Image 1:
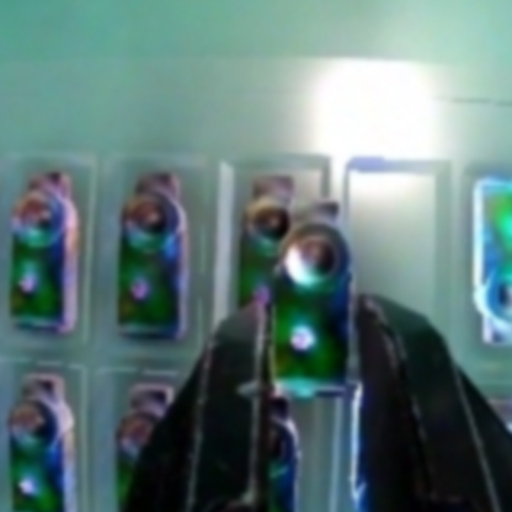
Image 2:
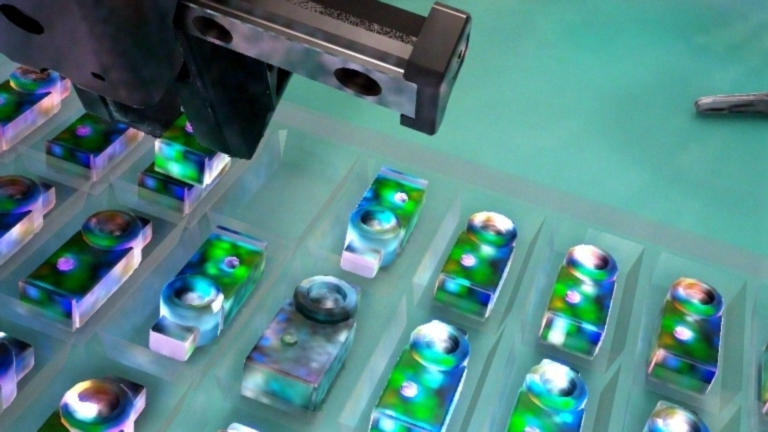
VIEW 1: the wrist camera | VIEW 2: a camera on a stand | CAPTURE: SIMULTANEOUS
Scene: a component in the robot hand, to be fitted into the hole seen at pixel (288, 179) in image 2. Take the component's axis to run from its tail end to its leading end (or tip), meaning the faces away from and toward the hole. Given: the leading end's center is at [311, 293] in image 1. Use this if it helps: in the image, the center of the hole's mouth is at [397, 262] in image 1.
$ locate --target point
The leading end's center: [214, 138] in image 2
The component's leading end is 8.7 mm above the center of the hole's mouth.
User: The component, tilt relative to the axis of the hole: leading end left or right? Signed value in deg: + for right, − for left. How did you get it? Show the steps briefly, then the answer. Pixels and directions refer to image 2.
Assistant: Leading end at [214, 138]
10 mm back along its center line: [216, 103]
If it were straight, that would be at [216, 100]
The difference has a component of 0.4 px right
At about 4.64 px/mm, that's 0.4 / 4.64 = 0.1 mm
Its tail end leans asin(0.1 / 10) = 1° that way, so its leading end points left
=> -1
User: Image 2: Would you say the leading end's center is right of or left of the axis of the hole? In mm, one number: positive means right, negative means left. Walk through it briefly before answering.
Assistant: Leading end at [214, 138], hole at [288, 179]
Gap along the axis ≈ 8.7 mm
Pushed straight in, it lands at [211, 171]
Its miss has a component of 76.9 px left
Scale that way ≈ 4.37 px/mm
Offset = 76.9 / 4.37 = 17.6 mm
=> -17.6
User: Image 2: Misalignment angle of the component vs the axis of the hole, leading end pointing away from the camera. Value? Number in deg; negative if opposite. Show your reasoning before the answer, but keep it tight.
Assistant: If it were straight, the component would be seen about 58° from end-on
It's seen about 51° from end-on
Its tail end leans 58 - 51 = 7° toward the camera, so its leading end points away from the camera
=> 7
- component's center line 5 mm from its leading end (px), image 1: [312, 296]
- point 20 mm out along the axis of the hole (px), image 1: [416, 257]
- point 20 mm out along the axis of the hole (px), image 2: [297, 105]
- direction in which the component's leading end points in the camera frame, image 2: [-0.17, 0.73, 0.66]
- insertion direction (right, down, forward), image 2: [-0.16, 0.80, 0.58]
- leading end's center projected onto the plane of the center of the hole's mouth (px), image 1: [310, 293]
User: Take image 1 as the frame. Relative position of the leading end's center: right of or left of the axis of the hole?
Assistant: left
